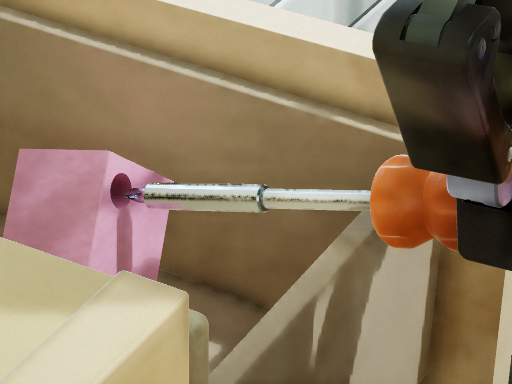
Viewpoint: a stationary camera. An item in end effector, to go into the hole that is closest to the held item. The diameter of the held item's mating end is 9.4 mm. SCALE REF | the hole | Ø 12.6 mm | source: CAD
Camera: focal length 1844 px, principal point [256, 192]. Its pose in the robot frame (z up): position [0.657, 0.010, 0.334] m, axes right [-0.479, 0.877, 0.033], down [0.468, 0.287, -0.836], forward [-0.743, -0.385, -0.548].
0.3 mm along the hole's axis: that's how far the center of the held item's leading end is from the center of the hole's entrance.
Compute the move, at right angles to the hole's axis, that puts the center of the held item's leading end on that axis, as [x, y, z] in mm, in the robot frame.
[0.8, -0.6, 1.9]
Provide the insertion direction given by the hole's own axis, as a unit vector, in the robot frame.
[0.00, -0.96, -0.29]
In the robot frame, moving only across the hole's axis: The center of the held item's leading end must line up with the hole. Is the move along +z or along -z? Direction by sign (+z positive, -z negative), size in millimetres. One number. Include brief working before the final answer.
Move toward the bottom of the picture ≈ -1.4 mm, along [0.49, 0.26, -0.83]
Move to the far side ≈ -1.7 mm, along [-0.87, 0.14, -0.47]
z: -1.4 × -0.83 + -1.7 × -0.47 = 2.0 mm
=> 2.0
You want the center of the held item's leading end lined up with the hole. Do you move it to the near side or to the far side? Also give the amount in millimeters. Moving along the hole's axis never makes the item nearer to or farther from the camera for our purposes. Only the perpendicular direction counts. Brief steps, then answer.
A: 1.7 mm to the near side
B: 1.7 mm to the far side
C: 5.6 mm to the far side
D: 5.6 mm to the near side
Leading end at [124, 195], hole at [121, 191]
Gap along the axis ≈ 0.3 mm
Pushed straight in, it lands at [123, 195]
Its miss has a component of 2.9 px to the far side
Scale that way ≈ 1.7 px/mm
Offset = 2.9 / 1.7 = 1.7 mm
=> A
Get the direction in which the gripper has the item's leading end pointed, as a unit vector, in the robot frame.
[0.00, -0.95, -0.31]
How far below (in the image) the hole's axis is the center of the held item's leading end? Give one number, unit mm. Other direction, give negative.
1.4
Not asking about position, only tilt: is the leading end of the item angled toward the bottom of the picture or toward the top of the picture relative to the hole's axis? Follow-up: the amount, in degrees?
1° down
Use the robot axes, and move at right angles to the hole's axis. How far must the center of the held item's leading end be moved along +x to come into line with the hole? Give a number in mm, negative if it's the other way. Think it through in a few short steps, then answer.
Move toward the bottom of the picture ≈ -1.4 mm, along [0.49, 0.26, -0.83]
Move to the far side ≈ -1.7 mm, along [-0.87, 0.14, -0.47]
x: -1.4 × 0.49 + -1.7 × -0.87 = 0.8 mm
=> 0.8
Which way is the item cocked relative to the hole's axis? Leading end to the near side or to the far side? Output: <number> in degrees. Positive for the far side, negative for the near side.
0
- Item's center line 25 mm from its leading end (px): [183, 196]
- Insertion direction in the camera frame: [-0.85, -0.03, 0.53]
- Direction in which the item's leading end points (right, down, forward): [-0.85, -0.02, 0.53]
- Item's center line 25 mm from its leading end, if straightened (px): [184, 197]
